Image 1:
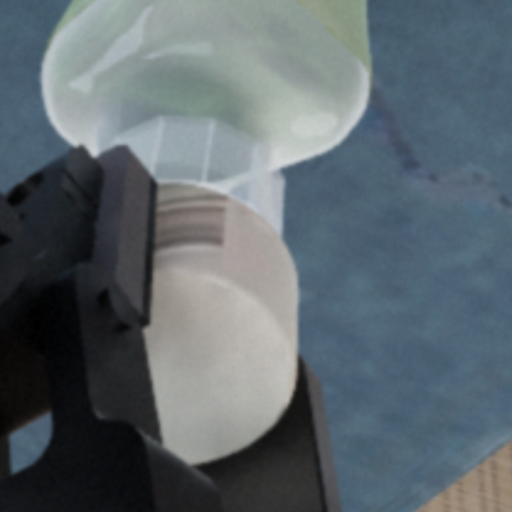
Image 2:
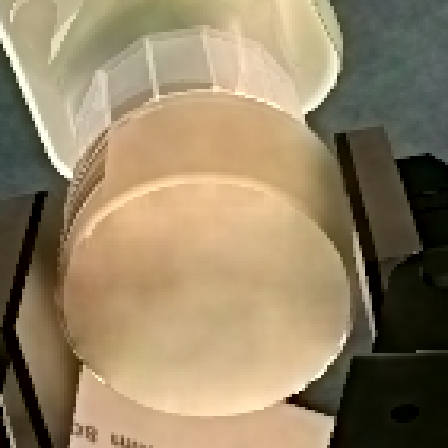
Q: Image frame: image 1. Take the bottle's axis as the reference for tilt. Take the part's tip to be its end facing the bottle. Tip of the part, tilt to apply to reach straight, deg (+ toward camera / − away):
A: 9°
